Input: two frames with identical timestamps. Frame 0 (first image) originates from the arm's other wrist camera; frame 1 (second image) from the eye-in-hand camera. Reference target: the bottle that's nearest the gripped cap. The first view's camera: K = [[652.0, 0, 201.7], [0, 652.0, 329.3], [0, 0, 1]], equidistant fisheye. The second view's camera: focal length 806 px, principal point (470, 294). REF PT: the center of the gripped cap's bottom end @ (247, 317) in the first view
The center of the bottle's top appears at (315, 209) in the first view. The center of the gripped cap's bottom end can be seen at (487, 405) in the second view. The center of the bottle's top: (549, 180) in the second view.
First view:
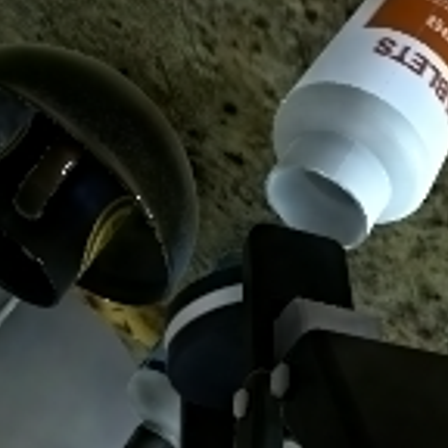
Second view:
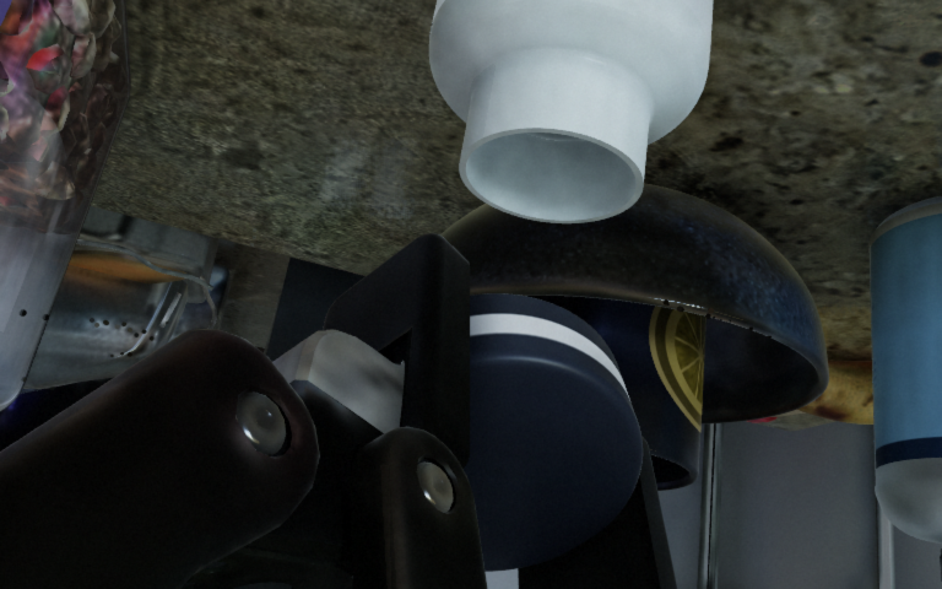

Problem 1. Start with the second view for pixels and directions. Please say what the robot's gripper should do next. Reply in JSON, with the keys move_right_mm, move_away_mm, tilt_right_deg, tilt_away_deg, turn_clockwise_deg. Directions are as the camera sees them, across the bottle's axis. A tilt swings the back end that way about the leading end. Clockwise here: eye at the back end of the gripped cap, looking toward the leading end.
{"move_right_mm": 4.7, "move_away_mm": 5.3, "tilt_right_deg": -11, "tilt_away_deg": 37, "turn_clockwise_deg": 0}
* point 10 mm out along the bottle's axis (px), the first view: (298, 234)
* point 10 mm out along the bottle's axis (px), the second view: (542, 232)
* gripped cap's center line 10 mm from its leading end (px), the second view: (493, 453)
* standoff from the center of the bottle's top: 42 mm
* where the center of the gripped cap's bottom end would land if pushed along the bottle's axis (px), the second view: (524, 160)
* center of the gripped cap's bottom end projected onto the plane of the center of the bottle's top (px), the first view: (325, 197)

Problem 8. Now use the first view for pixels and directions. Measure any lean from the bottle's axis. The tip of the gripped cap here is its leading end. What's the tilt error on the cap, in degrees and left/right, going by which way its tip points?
34.1° left

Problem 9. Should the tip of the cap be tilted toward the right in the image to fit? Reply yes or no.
yes
